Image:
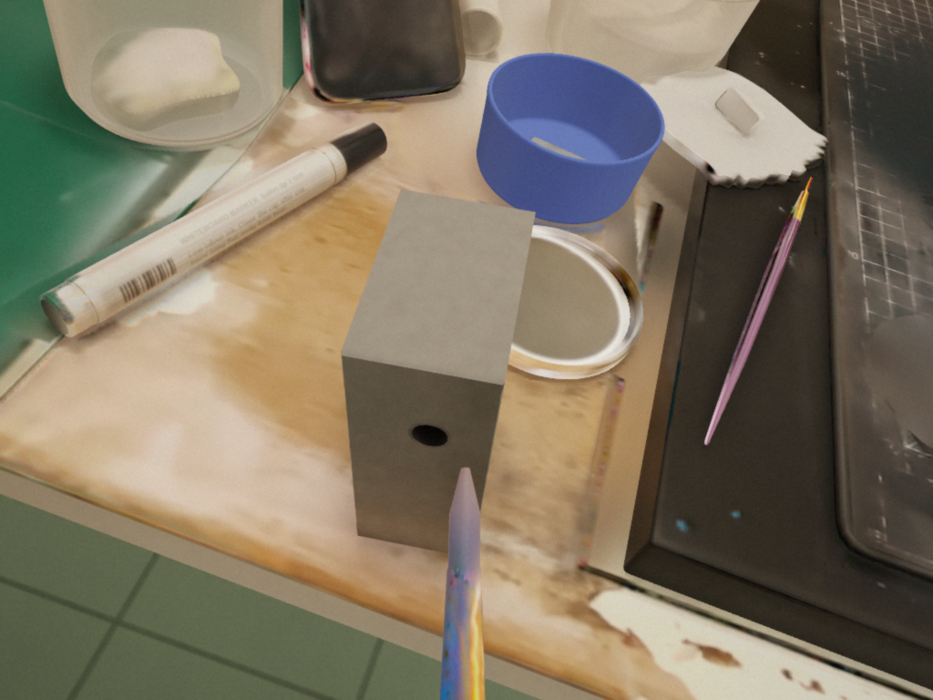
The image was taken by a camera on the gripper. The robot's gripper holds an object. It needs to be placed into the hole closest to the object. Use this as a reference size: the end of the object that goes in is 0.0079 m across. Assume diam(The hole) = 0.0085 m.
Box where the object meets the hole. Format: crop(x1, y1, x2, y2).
crop(340, 390, 590, 640)
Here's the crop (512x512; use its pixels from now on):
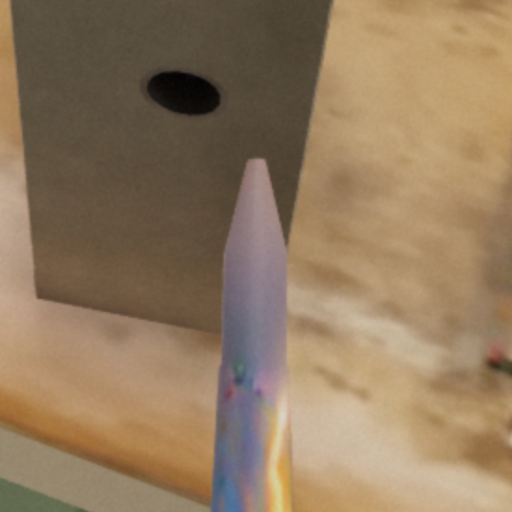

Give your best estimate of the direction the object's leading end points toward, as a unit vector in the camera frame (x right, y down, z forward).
[0.01, -0.90, 0.43]

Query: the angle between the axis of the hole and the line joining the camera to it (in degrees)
57°

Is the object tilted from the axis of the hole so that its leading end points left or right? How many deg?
left, 11°

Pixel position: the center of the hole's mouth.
(183, 93)

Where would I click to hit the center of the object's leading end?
(256, 160)

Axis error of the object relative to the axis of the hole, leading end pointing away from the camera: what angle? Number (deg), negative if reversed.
-14

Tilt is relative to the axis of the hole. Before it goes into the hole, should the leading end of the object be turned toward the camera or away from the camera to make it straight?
away

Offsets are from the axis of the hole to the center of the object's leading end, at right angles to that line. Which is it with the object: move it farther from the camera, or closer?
Move it farther from the camera, 3.7 mm.

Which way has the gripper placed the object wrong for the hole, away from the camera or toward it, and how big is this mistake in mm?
Toward the camera, 3.7 mm.

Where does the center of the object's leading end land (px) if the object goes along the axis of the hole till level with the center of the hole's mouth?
(269, 94)

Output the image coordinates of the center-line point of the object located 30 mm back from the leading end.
(253, 454)

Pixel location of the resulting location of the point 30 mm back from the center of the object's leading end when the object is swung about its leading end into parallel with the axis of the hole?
(201, 429)
